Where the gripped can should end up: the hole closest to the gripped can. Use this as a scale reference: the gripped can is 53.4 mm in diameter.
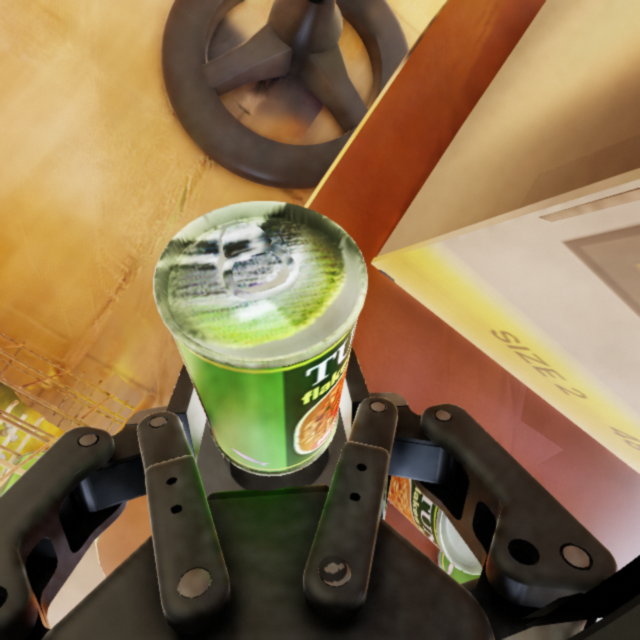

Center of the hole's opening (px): (277, 441)
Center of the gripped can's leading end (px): (274, 410)
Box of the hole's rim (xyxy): [222, 391, 331, 497]
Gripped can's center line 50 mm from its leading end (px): (269, 348)
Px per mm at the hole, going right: 2.0
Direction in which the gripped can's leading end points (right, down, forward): [-0.05, 0.57, 0.82]
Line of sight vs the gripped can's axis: 23°
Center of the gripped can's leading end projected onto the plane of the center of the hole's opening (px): (279, 446)
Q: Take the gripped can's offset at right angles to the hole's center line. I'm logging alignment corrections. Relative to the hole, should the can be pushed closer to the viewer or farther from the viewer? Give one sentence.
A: It should be pushed farther from the viewer.
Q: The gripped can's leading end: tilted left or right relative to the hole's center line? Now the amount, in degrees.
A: Left, 1°
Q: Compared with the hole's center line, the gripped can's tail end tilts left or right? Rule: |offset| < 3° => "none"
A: none
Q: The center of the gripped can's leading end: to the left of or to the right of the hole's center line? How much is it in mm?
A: Right, 0.4 mm
